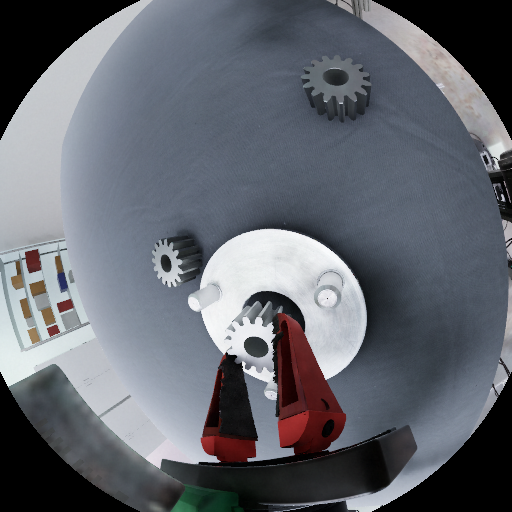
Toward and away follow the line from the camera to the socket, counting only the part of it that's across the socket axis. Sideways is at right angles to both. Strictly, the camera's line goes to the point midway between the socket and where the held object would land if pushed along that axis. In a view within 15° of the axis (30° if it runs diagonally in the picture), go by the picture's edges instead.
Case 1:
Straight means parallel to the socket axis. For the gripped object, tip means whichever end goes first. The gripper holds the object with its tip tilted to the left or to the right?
The tip is tilted to the left.

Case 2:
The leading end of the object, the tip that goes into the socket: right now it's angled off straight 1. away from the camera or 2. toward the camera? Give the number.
1

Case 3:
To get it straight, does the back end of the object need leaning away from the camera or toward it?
Away from the camera

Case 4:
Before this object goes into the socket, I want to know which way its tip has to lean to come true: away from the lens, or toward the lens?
Toward the lens
